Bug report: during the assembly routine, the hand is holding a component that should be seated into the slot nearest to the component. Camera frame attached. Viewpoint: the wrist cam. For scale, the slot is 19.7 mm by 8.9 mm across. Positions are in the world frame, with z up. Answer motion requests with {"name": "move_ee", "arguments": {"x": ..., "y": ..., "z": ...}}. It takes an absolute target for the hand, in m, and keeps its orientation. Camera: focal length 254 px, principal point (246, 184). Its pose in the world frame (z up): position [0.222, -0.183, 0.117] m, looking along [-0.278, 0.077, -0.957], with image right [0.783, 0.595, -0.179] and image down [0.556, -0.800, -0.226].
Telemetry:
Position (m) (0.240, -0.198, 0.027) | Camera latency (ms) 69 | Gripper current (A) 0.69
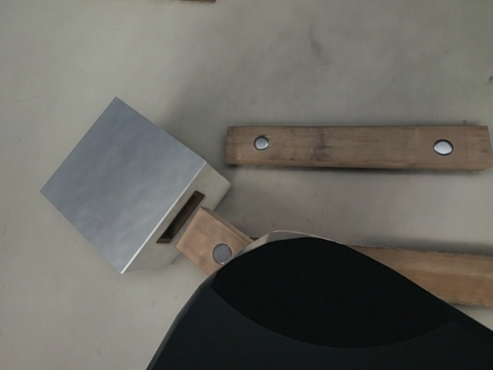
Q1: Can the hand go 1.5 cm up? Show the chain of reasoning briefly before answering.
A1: Now at (0.240, -0.198, 0.027)
Move by (0.000, 0.000, 0.015)
x: 0.240 + 0.000 = 0.240
y: -0.198 + 0.000 = -0.198
z: 0.027 + 0.015 = 0.042
Answer: {"name": "move_ee", "arguments": {"x": 0.240, "y": -0.198, "z": 0.042}}
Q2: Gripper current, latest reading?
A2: 0.69 A
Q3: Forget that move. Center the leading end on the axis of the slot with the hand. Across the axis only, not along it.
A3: {"name": "move_ee", "arguments": {"x": 0.240, "y": -0.198, "z": 0.027}}
